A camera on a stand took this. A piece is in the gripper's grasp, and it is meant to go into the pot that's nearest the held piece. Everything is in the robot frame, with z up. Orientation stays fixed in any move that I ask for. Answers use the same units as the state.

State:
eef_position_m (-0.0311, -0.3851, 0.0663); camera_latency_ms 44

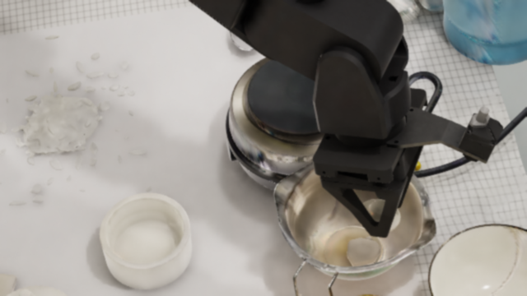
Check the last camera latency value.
44 ms
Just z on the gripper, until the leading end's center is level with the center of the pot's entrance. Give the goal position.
(-0.0311, -0.3851, 0.0624)
